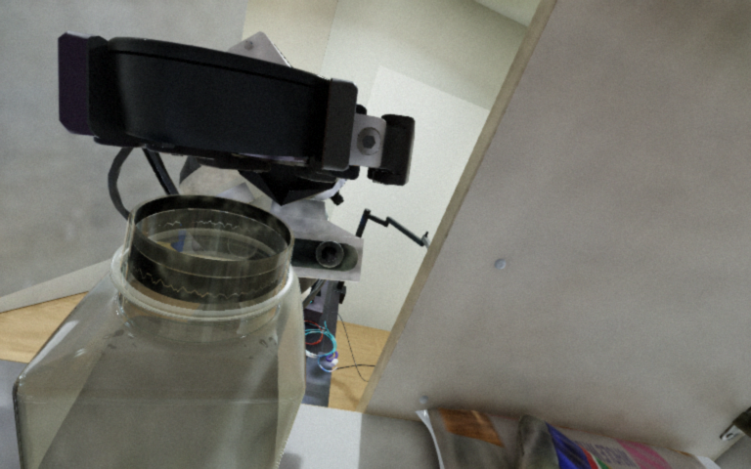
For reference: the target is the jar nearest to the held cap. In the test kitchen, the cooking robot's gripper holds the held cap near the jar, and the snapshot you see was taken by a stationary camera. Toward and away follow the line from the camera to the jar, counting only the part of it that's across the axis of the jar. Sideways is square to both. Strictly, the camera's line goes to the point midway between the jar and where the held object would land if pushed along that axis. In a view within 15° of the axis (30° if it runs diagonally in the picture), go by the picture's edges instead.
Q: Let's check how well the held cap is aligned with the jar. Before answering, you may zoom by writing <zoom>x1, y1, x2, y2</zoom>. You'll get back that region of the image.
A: <zoom>60, 0, 400, 340</zoom>
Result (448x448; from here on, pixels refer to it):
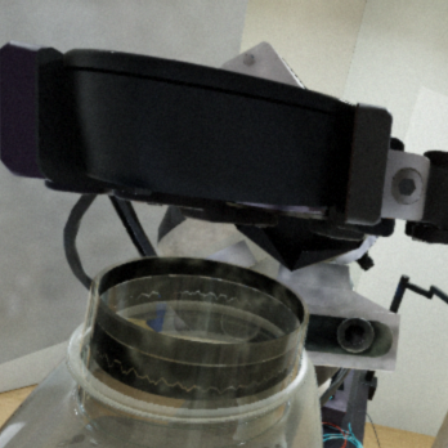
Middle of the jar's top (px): (212, 294)
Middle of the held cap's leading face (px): (235, 184)
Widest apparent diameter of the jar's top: 222 px
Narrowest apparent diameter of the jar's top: 88 px
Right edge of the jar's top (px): (310, 309)
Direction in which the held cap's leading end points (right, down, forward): [-0.15, 0.93, 0.33]
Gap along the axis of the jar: 2.90 cm
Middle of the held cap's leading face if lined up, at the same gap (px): (233, 180)

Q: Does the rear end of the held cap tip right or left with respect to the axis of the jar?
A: Left

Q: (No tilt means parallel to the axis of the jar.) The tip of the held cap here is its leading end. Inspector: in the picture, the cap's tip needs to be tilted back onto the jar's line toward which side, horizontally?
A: Left

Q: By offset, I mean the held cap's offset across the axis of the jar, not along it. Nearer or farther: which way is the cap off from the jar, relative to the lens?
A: Nearer

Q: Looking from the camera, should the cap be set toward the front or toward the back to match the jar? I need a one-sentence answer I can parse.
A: It should be set toward the back.

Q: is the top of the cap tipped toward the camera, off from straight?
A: no

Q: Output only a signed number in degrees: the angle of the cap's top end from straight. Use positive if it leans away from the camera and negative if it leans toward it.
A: 6
